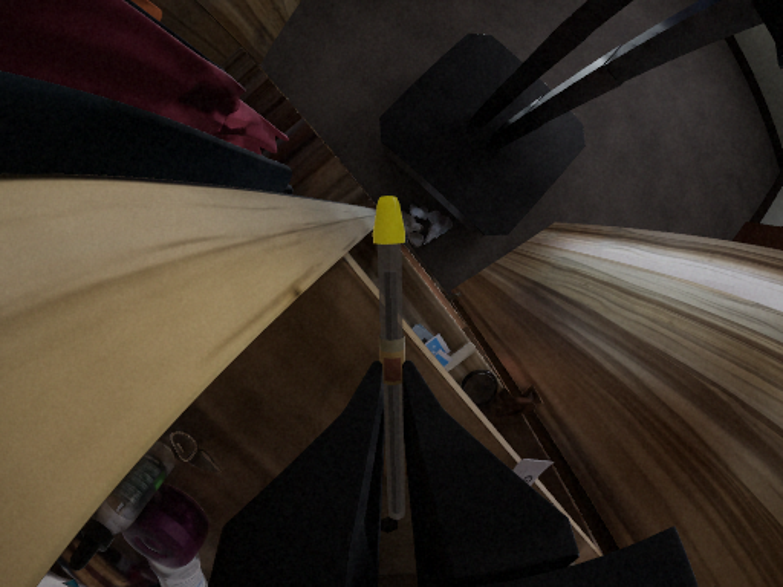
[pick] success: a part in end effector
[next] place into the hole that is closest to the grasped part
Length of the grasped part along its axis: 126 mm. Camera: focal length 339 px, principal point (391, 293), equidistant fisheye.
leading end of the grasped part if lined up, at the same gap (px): (386, 507)
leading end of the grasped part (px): (396, 514)

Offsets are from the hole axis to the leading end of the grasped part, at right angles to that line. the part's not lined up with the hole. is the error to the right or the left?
to the right

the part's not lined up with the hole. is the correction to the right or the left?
to the left
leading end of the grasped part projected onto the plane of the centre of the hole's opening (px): (397, 531)
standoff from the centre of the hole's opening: 13.4 mm
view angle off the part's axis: 39°

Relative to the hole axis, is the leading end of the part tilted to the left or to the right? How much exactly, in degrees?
left, 1°

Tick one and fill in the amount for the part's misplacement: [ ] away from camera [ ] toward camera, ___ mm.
Toward camera, 4.8 mm

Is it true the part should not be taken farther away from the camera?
No
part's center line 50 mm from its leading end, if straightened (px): (391, 426)
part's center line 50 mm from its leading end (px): (394, 425)

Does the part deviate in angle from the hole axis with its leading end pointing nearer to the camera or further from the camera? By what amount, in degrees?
0°
